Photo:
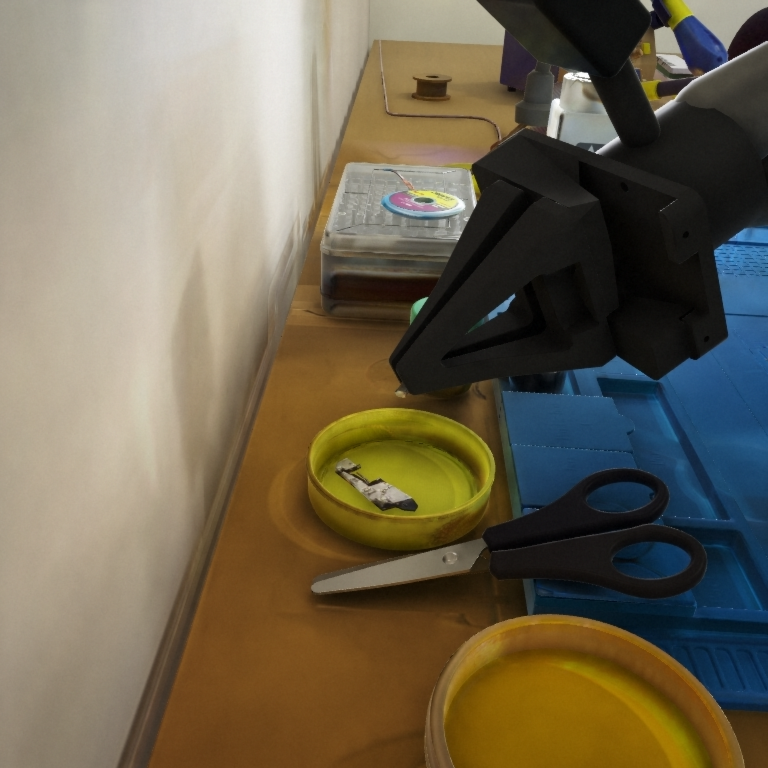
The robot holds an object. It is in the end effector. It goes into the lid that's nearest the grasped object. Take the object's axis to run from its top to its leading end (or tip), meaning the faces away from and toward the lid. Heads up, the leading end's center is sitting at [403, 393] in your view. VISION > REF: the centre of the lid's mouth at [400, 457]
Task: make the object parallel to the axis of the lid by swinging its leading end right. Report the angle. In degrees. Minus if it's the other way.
0.3

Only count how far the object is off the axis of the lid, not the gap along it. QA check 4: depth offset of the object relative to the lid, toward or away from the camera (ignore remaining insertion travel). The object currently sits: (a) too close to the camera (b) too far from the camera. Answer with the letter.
a

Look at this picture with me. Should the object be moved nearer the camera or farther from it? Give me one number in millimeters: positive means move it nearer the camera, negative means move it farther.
-1 mm

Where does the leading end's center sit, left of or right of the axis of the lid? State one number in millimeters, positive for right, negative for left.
-1

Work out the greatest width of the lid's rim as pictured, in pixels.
178

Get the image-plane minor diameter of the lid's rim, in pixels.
104

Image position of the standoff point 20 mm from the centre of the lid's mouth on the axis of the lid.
[403, 414]

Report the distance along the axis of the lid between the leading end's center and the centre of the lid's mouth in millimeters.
30 mm

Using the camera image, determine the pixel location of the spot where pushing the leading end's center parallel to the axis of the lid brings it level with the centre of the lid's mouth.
[399, 459]

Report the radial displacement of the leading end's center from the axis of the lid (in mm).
1
